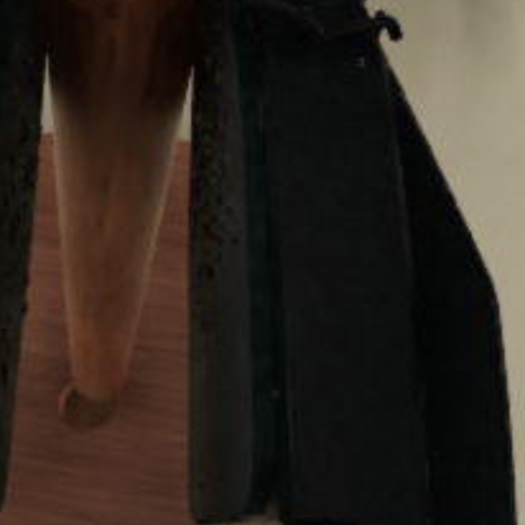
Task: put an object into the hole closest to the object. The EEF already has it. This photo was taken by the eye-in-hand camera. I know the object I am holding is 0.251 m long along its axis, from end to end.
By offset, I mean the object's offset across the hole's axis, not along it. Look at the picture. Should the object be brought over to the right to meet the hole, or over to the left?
left

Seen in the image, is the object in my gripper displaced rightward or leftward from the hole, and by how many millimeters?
Rightward, 3 mm

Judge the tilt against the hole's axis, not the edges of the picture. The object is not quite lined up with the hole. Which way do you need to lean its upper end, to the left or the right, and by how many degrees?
To the left, 5°

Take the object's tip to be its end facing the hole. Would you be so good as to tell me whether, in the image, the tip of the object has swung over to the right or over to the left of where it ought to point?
It has swung 5° over to the left.

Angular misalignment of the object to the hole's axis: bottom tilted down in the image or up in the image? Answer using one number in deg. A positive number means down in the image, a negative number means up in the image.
0

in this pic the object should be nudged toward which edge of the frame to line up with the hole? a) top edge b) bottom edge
b
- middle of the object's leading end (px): (98, 375)
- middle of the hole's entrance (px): (85, 402)
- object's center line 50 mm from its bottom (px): (102, 323)
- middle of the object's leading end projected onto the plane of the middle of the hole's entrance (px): (99, 378)
